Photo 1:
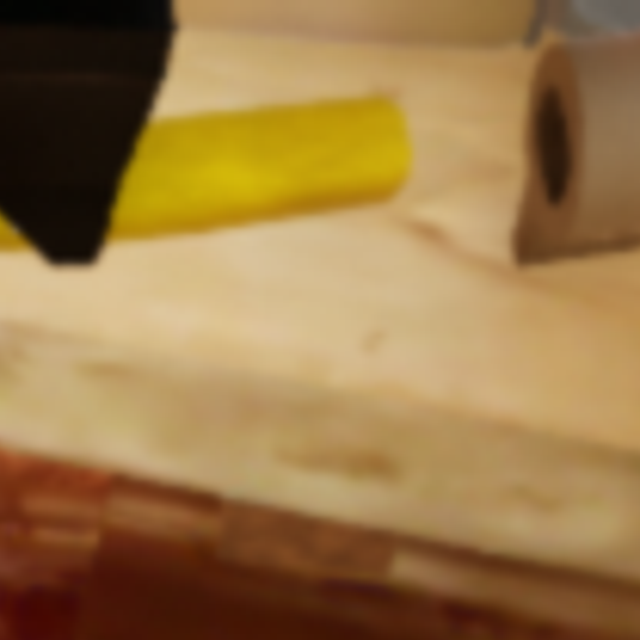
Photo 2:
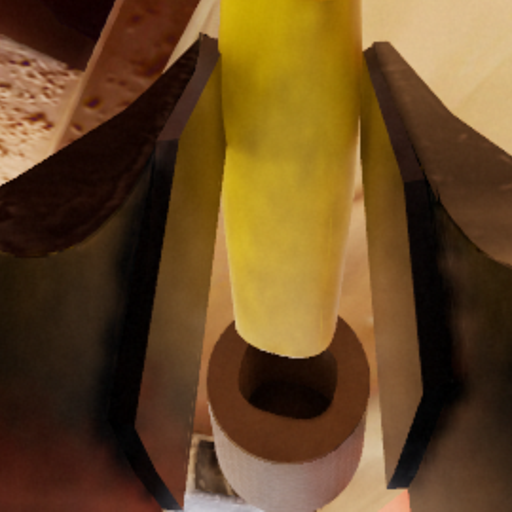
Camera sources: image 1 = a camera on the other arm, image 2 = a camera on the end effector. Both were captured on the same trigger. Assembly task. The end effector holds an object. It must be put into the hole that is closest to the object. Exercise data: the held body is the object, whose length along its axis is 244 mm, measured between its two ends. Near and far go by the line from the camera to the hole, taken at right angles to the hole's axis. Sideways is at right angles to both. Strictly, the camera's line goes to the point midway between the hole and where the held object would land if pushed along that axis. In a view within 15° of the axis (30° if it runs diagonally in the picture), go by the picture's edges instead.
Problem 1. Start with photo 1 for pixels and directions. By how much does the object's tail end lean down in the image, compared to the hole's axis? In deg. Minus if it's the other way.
-1

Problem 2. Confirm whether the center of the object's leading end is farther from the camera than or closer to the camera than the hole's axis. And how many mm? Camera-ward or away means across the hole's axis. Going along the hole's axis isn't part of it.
closer, 4.4 mm

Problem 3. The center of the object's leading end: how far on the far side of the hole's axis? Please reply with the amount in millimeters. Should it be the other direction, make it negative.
-4.4

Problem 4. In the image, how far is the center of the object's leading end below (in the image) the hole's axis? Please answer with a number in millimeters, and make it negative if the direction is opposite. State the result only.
-4.5

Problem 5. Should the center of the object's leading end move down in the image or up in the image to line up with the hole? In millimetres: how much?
down, 4.5 mm

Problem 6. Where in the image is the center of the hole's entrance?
(552, 146)

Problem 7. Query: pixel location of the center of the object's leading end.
(406, 147)

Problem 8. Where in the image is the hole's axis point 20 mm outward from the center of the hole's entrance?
(474, 158)

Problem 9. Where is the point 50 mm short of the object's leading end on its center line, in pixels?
(203, 173)

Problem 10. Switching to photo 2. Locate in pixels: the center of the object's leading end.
(286, 327)

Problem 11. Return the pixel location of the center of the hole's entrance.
(288, 374)

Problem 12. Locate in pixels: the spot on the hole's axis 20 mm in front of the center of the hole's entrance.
(287, 338)

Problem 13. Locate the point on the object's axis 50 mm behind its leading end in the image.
(287, 203)

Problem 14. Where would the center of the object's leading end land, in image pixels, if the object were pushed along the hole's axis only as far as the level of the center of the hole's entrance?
(287, 399)

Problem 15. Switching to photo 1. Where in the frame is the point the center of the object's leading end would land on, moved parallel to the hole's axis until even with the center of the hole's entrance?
(558, 124)
